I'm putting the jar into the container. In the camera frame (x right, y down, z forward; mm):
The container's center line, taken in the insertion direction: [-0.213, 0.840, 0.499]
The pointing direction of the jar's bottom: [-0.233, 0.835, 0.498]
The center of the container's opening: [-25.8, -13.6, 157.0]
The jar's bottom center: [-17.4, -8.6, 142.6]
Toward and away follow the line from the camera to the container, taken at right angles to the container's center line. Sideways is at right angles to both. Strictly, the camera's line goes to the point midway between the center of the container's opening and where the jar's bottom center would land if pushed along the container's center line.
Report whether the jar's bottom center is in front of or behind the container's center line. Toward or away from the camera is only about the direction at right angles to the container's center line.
In front
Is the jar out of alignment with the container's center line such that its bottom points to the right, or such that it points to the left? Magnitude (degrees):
1.2 degrees left
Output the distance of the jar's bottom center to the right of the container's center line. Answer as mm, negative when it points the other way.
7
